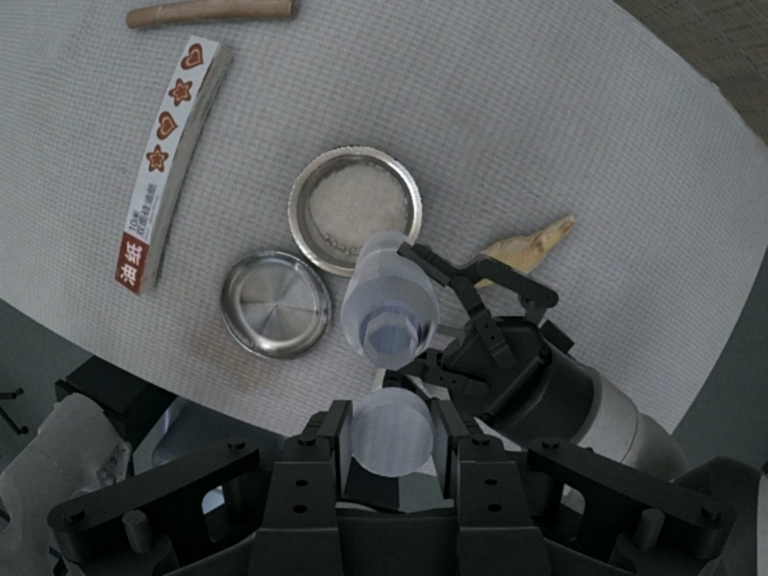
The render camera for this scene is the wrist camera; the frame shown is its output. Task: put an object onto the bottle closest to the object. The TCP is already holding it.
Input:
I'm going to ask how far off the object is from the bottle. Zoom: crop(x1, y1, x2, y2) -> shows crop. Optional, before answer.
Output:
crop(240, 280, 470, 510)
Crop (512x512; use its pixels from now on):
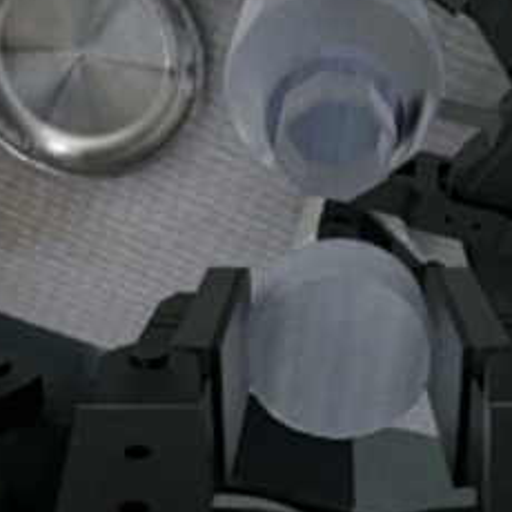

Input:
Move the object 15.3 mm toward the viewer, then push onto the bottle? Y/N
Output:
No. Tilt the object's back end 17° away from the viewer, pivoting on its leading end. Then make that move, and push it straight on.

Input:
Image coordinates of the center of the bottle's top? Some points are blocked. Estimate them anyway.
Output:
(335, 149)

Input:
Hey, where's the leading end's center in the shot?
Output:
(338, 321)

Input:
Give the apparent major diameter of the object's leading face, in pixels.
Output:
175 px

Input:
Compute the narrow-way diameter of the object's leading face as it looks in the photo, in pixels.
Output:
158 px

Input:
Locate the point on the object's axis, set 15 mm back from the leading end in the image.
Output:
(338, 355)

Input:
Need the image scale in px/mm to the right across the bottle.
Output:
4.8

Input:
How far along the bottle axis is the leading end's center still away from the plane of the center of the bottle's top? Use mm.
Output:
38.1 mm

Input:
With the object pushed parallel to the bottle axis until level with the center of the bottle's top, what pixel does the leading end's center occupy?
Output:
(335, 212)

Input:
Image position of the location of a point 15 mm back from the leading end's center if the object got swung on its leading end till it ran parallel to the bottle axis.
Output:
(340, 377)

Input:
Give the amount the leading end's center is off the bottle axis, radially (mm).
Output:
15.3 mm

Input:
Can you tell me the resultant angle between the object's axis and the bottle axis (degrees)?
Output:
17°
